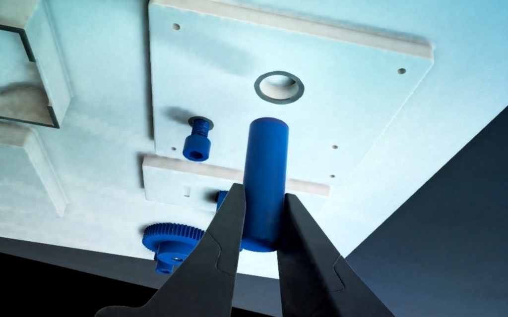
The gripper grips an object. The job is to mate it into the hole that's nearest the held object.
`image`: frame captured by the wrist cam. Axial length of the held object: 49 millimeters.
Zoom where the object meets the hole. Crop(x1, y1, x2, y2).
crop(180, 0, 480, 300)
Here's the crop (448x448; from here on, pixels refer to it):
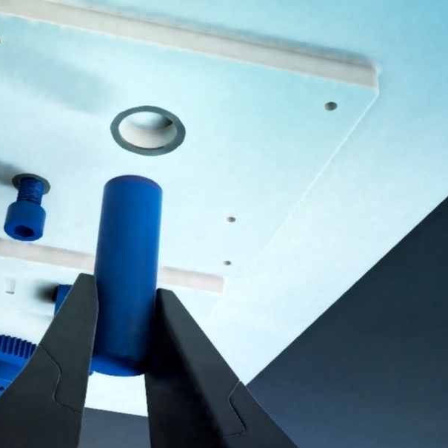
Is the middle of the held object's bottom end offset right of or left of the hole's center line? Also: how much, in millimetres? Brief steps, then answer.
Leading end at (133, 190), hole at (147, 131)
Gap along the axis ≈ 23.6 mm
Pushed straight in, it lands at (140, 123)
Its miss has a component of 8.1 px left
Scale that way ≈ 3.46 px/mm
Offset = 8.1 / 3.46 = 2.3 mm
Final answer: left, 2.3 mm
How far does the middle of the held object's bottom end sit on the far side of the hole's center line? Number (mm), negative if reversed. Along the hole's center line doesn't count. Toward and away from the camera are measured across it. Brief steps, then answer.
Leading end at (133, 190), hole at (147, 131)
Gap along the axis ≈ 23.6 mm
Pushed straight in, it lands at (140, 123)
Its miss has a component of 7.6 px toward the camera
Scale that way ≈ 2.27 px/mm
Offset = 7.6 / 2.27 = 3.3 mm
Final answer: -3.3
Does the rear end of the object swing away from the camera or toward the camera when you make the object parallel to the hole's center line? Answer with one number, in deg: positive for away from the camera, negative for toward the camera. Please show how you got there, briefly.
If it were straight, the object would be seen about 55° from end-on
It's seen about 57° from end-on
Its rear end leans 57 - 55 = 2° away from the camera, so its leading end points toward the camera
Final answer: -2
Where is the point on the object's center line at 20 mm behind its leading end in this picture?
(126, 256)
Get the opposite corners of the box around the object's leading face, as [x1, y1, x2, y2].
[103, 173, 163, 205]
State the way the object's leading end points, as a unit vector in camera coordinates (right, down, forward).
[0.10, -0.87, 0.48]
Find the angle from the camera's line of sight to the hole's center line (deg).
50°
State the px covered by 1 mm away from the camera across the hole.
2.2
